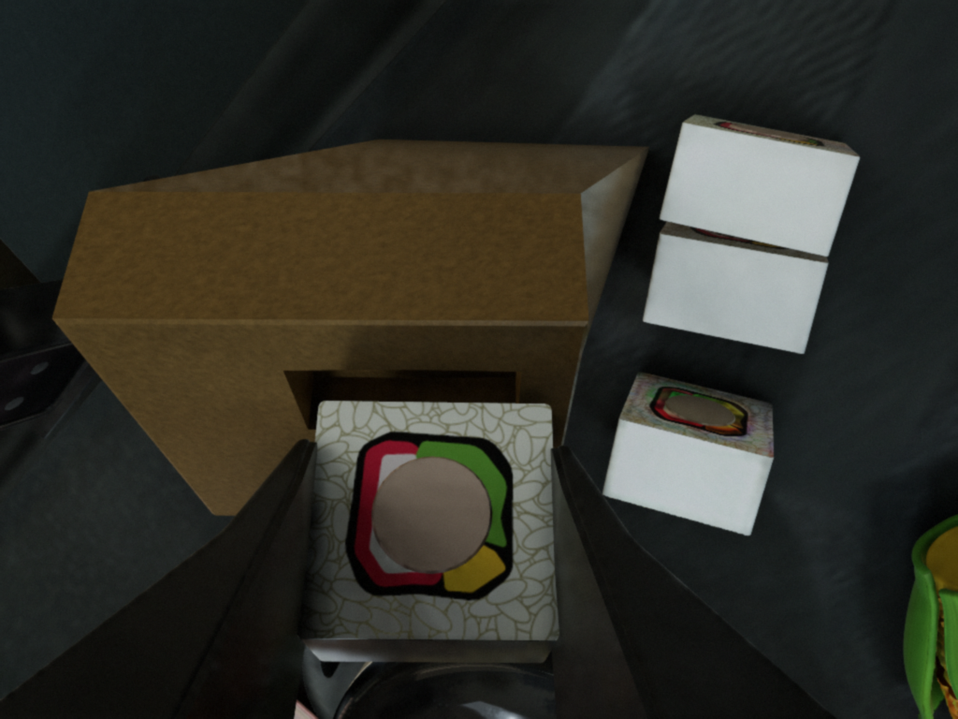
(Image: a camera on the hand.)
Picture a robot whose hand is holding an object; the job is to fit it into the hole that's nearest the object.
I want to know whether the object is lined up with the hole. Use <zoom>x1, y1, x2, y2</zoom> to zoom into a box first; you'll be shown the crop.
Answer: <zoom>170, 229, 660, 719</zoom>
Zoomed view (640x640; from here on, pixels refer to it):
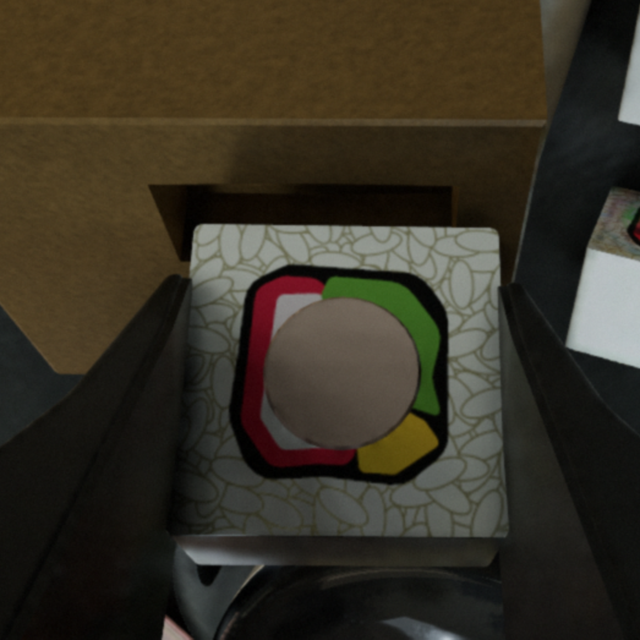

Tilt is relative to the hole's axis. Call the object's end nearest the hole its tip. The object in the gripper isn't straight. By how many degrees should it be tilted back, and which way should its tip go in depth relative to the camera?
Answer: 2°, tip away from the camera

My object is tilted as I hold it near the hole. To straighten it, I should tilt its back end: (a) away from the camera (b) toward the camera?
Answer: b

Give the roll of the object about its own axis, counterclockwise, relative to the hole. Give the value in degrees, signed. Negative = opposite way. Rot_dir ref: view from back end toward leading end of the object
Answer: -1

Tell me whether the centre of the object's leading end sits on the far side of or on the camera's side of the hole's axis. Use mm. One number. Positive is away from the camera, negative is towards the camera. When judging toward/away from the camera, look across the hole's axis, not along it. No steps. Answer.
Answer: -2

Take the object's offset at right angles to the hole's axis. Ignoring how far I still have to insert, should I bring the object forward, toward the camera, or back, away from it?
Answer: I should bring it back.

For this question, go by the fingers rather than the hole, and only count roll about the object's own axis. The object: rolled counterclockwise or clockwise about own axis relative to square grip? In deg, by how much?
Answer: counterclockwise, 1°

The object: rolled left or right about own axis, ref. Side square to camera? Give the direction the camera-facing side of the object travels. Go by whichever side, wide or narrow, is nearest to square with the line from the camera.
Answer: left
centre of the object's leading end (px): (348, 259)
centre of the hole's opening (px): (310, 226)
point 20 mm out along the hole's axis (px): (302, 370)
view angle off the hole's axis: 64°
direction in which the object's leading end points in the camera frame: [0.00, -0.89, 0.46]
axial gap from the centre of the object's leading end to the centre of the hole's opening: 5 mm
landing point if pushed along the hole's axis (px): (349, 221)
